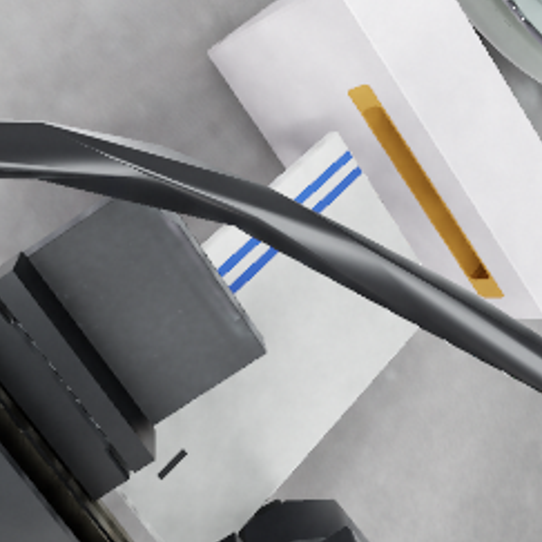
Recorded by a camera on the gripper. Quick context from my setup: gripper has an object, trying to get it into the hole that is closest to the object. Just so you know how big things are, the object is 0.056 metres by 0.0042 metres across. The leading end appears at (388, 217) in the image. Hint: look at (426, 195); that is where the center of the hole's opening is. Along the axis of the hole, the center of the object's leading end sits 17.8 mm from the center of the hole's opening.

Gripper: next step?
Shift the object 3.4 mm right and 6.0 mm away from the camera. Then push it straight in.

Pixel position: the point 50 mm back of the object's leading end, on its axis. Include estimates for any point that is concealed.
(261, 344)

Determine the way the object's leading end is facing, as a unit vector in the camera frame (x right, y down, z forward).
[0.67, -0.58, 0.47]

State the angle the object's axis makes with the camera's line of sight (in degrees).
58°

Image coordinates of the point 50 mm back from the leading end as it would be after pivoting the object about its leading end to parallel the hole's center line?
(263, 344)

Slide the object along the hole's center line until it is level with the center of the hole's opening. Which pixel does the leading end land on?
(426, 178)
